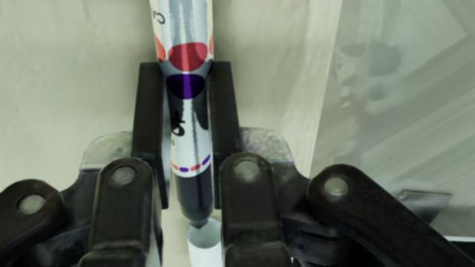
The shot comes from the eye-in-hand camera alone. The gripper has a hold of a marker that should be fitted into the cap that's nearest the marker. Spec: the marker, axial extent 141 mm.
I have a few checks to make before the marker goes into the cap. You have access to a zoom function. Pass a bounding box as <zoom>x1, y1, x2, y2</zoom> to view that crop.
<zoom>140, 167, 240, 267</zoom>
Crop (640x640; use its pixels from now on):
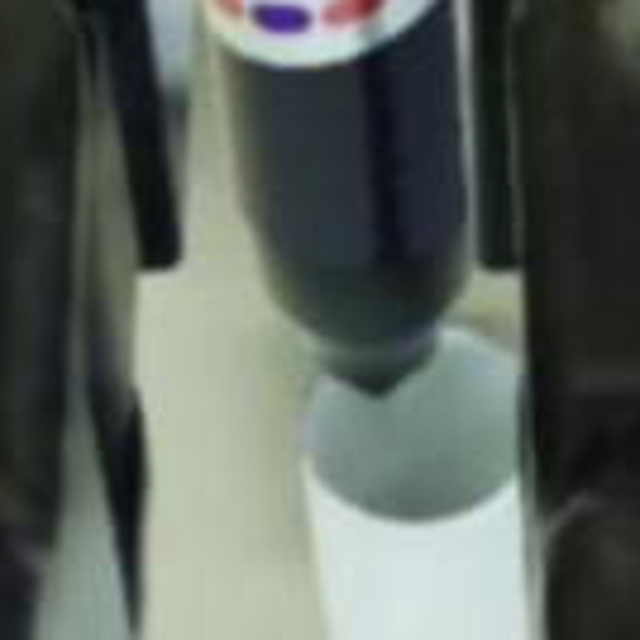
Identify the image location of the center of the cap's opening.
(419, 421)
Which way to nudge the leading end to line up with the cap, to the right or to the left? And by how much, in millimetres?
right, 2.3 mm
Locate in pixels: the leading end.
(378, 388)
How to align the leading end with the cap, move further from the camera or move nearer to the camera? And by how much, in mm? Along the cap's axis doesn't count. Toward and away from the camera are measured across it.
nearer, 2.0 mm
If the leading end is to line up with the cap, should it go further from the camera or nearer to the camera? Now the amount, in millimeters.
nearer, 2.0 mm
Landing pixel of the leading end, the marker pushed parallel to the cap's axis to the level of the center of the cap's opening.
(378, 397)
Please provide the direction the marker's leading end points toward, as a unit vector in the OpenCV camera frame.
[-0.01, 0.68, 0.73]
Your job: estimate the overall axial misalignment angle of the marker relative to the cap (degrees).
1.5°
